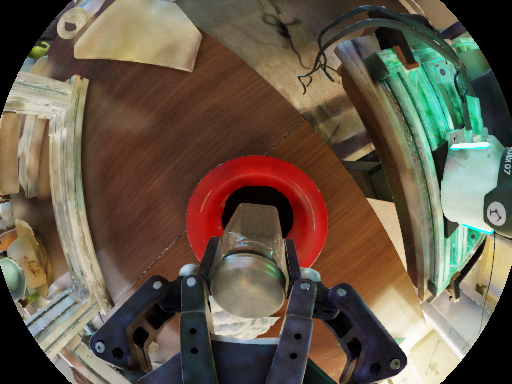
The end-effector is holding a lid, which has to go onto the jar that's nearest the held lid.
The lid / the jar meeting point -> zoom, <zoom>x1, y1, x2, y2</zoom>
<zoom>190, 210, 300, 320</zoom>
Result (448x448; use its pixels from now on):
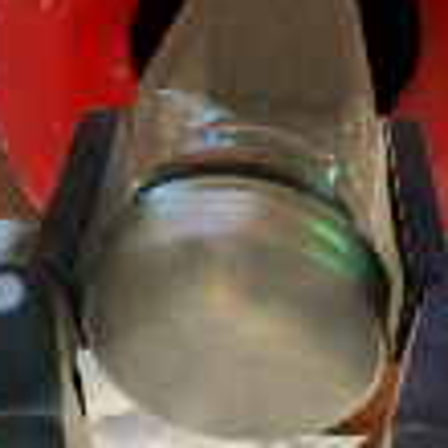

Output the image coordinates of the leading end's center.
(243, 298)

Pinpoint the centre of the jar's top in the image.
(241, 280)

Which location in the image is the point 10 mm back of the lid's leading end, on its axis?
(238, 344)

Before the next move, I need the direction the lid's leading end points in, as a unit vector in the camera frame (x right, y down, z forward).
[0.04, -0.26, 0.97]

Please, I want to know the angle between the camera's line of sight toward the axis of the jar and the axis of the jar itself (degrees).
36

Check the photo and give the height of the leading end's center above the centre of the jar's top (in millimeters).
4.3

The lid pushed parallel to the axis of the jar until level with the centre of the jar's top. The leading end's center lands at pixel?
(244, 282)

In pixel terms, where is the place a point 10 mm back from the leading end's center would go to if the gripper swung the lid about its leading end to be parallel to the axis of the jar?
(238, 338)

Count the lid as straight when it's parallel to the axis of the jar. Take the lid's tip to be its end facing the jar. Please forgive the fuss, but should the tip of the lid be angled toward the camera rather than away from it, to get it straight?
No

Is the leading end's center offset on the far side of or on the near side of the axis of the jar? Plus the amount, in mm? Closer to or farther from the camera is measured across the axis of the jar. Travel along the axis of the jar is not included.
0.3 mm to the far side

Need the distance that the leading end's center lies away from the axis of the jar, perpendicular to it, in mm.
0.6
